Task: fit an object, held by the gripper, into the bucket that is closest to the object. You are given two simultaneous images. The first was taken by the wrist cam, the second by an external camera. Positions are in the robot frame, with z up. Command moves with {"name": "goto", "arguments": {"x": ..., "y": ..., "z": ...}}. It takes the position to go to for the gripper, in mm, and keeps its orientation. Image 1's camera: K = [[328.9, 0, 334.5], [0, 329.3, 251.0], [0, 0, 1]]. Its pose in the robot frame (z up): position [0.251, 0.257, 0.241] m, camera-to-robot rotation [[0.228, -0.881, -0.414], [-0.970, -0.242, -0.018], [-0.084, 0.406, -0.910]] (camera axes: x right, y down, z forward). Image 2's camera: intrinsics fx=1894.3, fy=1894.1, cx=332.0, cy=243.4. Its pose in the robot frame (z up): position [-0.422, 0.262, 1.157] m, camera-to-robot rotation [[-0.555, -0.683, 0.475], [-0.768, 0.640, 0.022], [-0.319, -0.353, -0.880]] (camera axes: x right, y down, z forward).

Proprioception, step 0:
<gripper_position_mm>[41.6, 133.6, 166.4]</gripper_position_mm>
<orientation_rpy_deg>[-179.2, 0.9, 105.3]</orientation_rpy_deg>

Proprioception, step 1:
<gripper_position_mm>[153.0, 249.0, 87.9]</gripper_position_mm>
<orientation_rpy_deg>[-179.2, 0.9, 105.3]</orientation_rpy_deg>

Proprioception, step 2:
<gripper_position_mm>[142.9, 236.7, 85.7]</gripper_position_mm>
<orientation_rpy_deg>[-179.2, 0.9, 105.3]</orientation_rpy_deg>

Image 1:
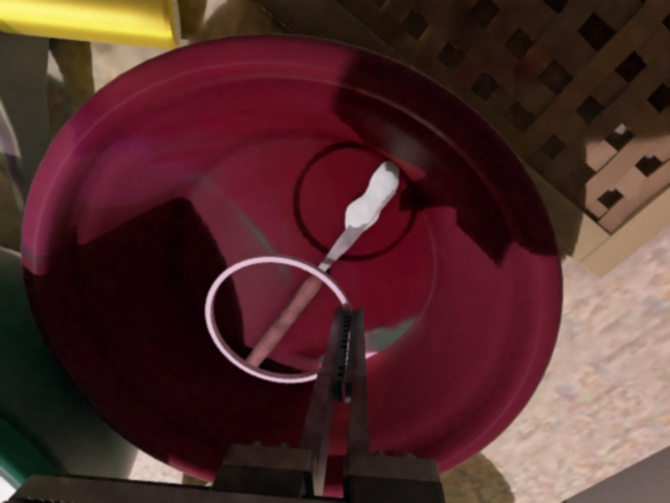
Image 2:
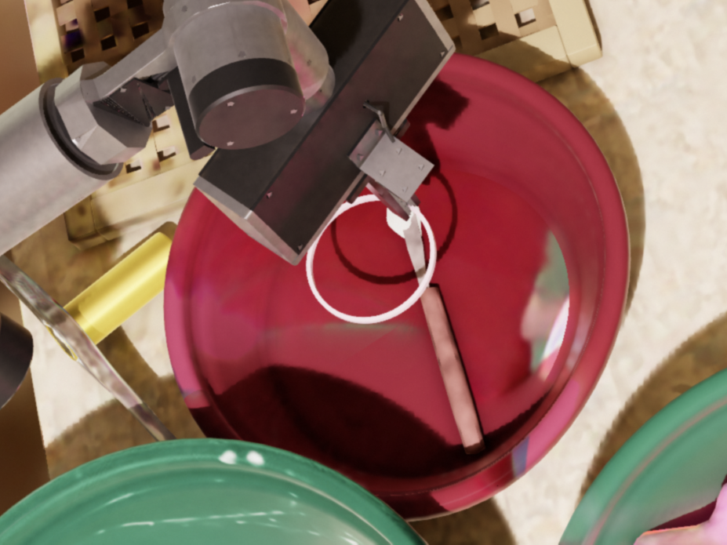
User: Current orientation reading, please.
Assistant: [-179.2, 0.9, 105.3]
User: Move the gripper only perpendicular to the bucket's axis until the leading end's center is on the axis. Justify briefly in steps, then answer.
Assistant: Now at [142.9, 236.7, 85.7]
Move by [-14.5, -0.2, 0.0]
x: 142.9 - 14.5 = 128.4
y: 236.7 - 0.2 = 236.5
z: 85.7 + 0.0 = 85.7
Final answer: {"name": "goto", "arguments": {"x": 128.4, "y": 236.5, "z": 85.7}}
